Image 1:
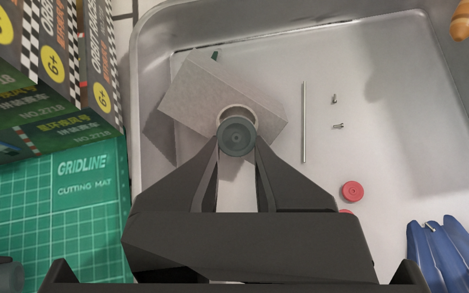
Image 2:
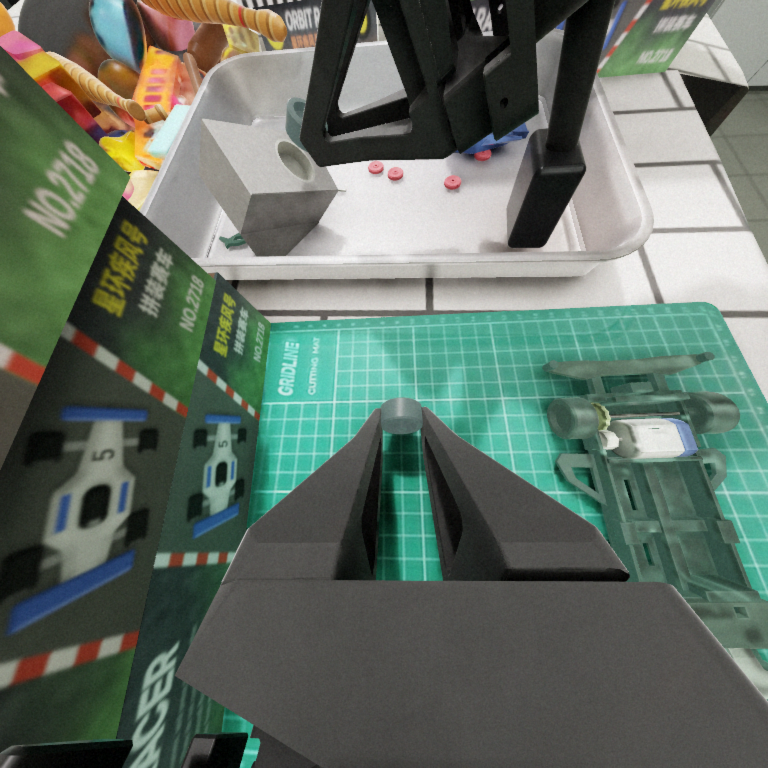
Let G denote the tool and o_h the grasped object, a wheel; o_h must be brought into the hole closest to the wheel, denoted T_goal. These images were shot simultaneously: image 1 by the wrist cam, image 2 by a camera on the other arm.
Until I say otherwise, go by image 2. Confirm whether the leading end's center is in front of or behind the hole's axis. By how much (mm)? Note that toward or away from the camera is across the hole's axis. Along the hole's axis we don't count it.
0.0 mm
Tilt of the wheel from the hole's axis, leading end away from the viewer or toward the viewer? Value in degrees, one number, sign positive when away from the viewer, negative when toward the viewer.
-1
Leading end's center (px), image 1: (236, 133)
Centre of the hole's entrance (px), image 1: (237, 123)
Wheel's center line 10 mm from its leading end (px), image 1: (236, 137)
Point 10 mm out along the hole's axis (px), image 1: (236, 130)
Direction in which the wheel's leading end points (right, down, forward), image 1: [0.02, -0.20, 0.98]
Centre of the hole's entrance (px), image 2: (296, 161)
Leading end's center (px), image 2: (305, 138)
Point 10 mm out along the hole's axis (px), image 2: (302, 145)
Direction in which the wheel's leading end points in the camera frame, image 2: [-0.45, 0.24, 0.86]
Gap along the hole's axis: 14.2 mm
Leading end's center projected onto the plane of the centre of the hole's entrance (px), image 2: (296, 161)
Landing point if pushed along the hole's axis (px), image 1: (237, 123)
